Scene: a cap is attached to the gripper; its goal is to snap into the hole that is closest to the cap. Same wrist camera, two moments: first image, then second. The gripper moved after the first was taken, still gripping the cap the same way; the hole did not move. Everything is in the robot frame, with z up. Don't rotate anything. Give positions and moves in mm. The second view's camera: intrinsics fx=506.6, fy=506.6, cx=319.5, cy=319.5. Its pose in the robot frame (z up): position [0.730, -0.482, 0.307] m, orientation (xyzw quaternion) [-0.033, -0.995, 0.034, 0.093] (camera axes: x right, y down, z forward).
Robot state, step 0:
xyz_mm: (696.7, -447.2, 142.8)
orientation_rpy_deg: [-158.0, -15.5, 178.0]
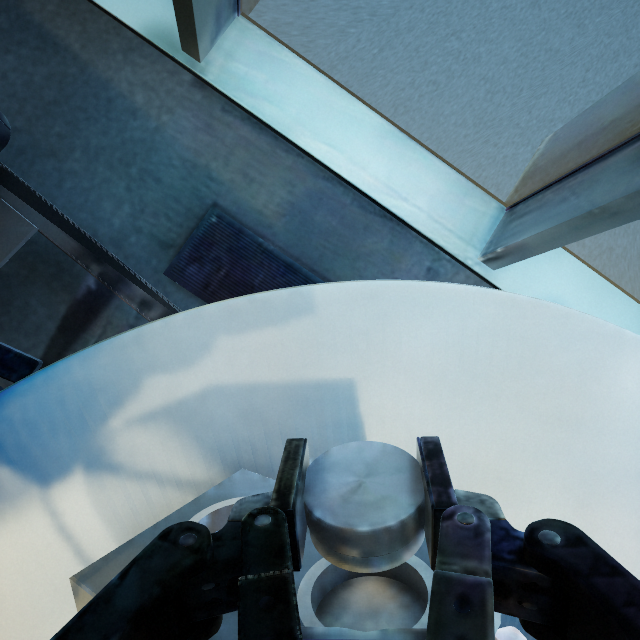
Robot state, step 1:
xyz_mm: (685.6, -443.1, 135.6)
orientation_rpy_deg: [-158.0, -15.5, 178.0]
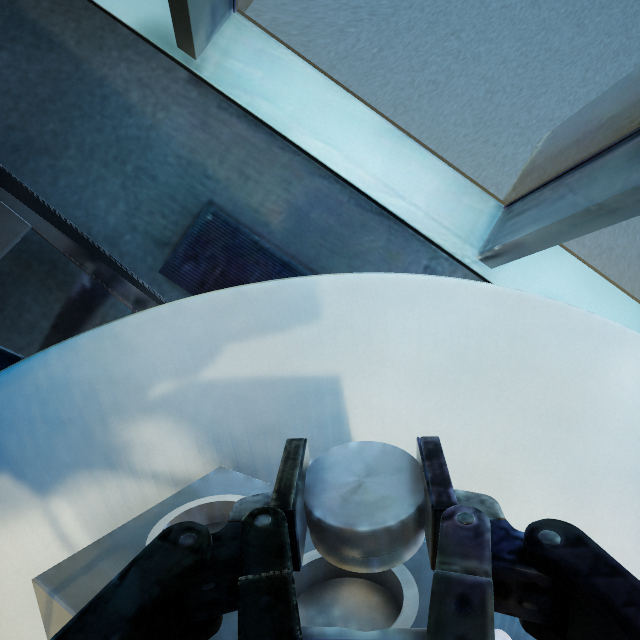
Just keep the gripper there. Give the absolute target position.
(685.6, -443.1, 135.6)
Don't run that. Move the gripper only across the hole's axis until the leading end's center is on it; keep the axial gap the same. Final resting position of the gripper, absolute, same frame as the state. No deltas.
(696.4, -442.2, 135.6)
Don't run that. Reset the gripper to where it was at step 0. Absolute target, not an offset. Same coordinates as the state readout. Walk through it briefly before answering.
Now at (685.6, -443.1, 135.6)
Move by (11.1, -4.1, 7.2)
x: 685.6 + 11.1 = 696.7
y: -443.1 - 4.1 = -447.2
z: 135.6 + 7.2 = 142.8
=> (696.7, -447.2, 142.8)
